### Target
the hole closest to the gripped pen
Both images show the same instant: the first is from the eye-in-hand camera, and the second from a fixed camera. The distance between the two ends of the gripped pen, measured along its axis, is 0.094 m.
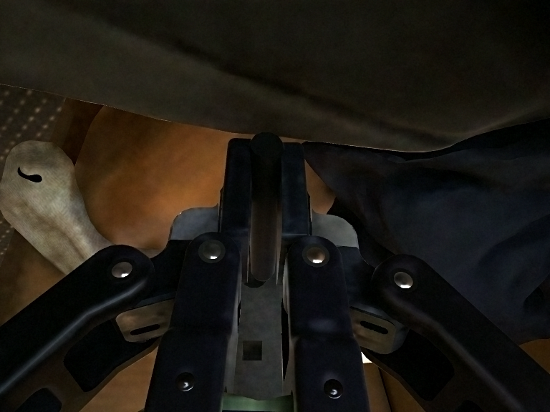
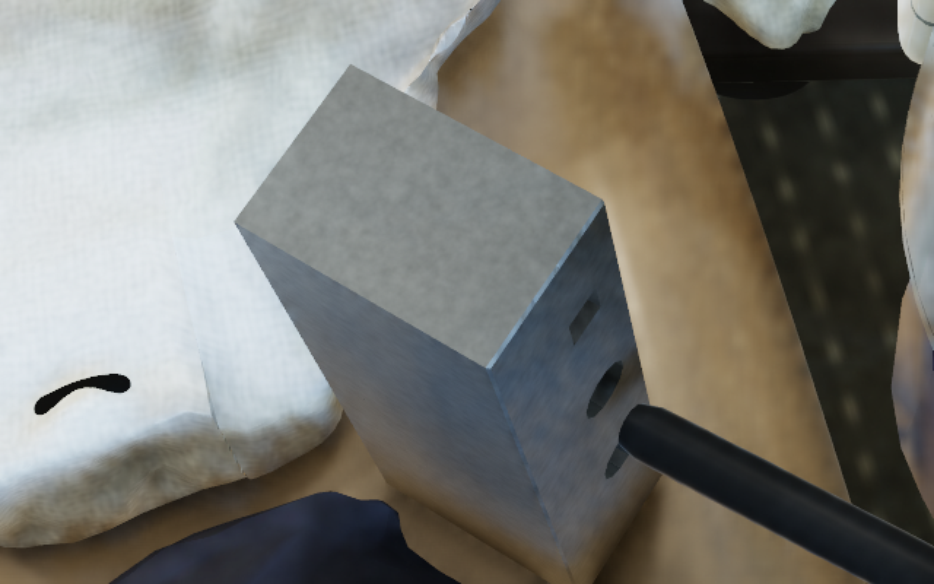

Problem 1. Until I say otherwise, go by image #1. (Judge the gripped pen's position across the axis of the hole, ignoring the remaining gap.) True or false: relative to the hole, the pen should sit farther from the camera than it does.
True

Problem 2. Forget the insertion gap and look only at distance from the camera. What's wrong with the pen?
Too close to the camera.

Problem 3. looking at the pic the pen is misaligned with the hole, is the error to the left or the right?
to the right

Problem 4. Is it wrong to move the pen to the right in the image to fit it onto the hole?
Yes

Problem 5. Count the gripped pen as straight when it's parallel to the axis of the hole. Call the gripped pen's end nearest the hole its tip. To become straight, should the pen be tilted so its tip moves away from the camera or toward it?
It should be tilted so its tip moves toward the camera.

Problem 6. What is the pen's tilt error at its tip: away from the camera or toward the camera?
The tip is off by 7° away from the camera.
